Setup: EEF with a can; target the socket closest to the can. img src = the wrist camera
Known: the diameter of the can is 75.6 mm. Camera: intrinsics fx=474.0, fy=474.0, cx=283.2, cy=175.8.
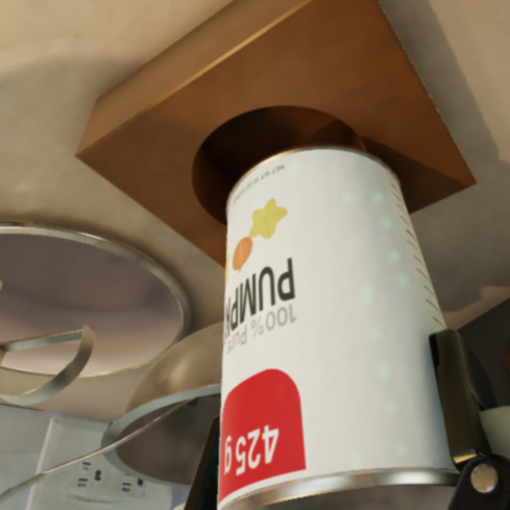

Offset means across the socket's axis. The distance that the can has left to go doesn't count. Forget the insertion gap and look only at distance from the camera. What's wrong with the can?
Too far from the camera.

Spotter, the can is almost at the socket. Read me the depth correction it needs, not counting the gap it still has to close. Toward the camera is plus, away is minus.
+11.3 mm

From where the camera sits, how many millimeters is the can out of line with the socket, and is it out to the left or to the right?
12.4 mm, to the right

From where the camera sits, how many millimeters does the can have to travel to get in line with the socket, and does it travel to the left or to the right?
12.4 mm, to the left
